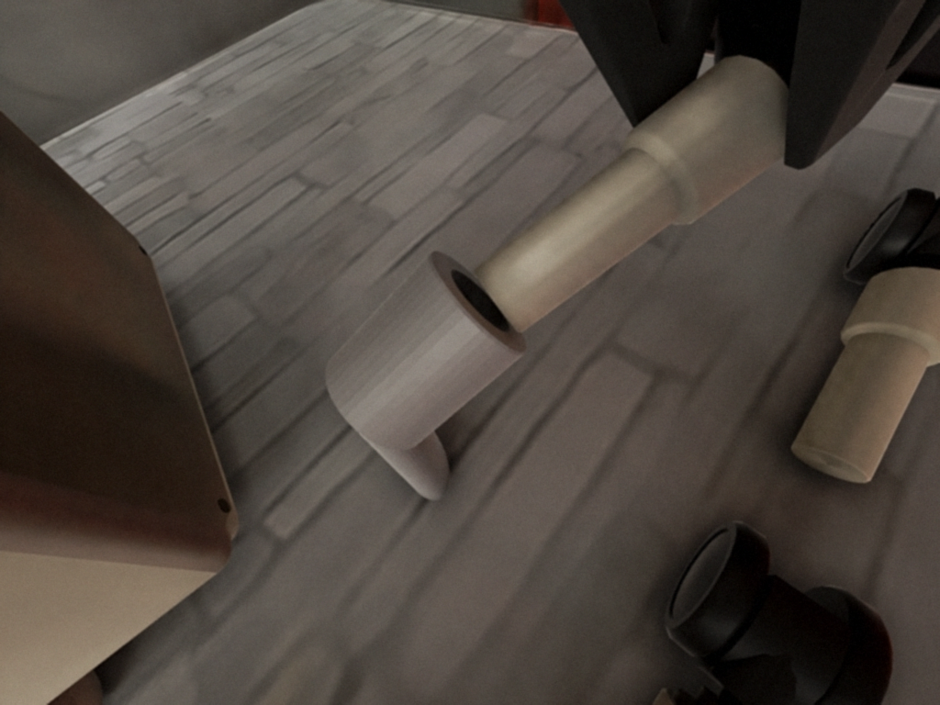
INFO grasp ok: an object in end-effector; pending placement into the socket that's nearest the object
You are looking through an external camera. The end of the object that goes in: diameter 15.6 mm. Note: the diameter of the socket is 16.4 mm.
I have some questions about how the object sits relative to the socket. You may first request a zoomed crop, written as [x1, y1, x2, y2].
[320, 0, 710, 390]
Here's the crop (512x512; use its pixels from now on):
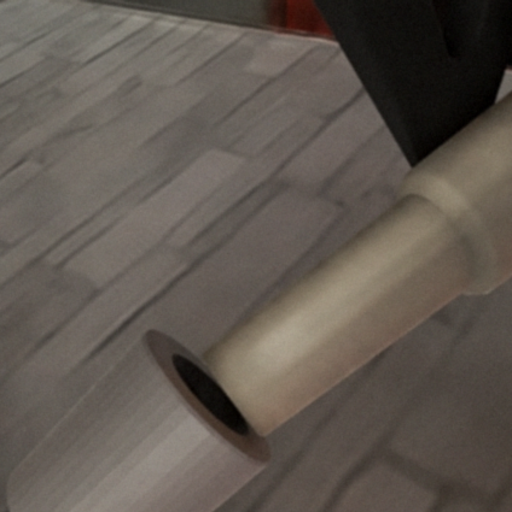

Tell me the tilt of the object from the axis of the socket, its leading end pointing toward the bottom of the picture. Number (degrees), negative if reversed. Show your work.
Leading end at [231, 397]
30 mm back along its center line: [399, 269]
If it were straight, that would be at [393, 245]
The difference has a component of 23.0 px toward the bottom of the picture
At about 7.23 px/mm, that's 23.0 / 7.23 = 3.2 mm
Its tail end leans asin(3.2 / 30) = 6° that way, so its leading end points toward the top of the picture
Answer: -6

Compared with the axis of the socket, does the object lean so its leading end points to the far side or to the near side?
near side

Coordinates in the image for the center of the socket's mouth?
[211, 394]

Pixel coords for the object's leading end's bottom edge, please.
[261, 438]

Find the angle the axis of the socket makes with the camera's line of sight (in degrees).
77°

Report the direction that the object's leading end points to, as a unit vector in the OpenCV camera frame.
[-0.79, 0.59, 0.16]

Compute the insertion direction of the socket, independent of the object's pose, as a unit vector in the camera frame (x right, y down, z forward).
[-0.70, 0.63, 0.32]

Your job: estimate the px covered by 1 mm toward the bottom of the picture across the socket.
6.6

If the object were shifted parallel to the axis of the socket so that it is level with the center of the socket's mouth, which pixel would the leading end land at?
[222, 404]
